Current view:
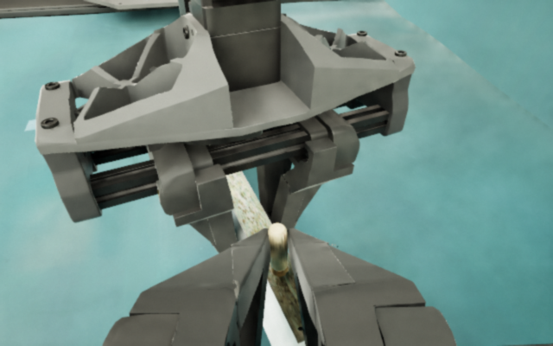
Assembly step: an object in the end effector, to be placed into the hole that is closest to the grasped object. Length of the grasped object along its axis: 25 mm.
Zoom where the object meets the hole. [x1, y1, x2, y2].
[240, 200, 340, 300]
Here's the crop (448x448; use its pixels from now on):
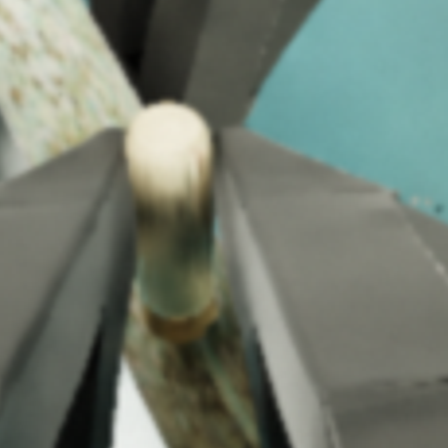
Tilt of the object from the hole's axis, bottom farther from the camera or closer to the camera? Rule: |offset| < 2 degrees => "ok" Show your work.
Bottom at [177, 296]
20 mm back along its center line: [169, 159]
If it were straight, that would be at [183, 171]
The difference has a component of 12.4 px farther from the camera
At about 8.31 px/mm, that's 12.4 / 8.31 = 1.5 mm
Its tail end leans asin(1.5 / 20) = 4° that way, so its bottom points closer to the camera
So: Closer
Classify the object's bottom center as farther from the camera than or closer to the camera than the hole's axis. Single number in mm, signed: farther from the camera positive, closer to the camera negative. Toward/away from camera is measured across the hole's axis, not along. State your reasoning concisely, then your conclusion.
Bottom at [177, 296], hole at [179, 308]
Gap along the axis ≈ 5.7 mm
Pushed straight in, it lands at [176, 328]
Its miss has a component of 20.0 px closer to the camera
Scale that way ≈ 8.15 px/mm
Offset = 20.0 / 8.15 = 2.5 mm
So: -2.5
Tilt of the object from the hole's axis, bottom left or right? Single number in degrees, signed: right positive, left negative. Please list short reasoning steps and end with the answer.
Bottom at [177, 296]
20 mm back along its center line: [169, 159]
If it were straight, that would be at [183, 171]
The difference has a component of 14.8 px left
At about 10.66 px/mm, that's 14.8 / 10.66 = 1.4 mm
Its tail end leans asin(1.4 / 20) = 4° that way, so its bottom points right
So: 4
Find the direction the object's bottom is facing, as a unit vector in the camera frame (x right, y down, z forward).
[0.05, 0.80, 0.60]
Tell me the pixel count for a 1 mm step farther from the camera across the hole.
8.1
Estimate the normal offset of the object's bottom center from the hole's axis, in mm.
2.5 mm
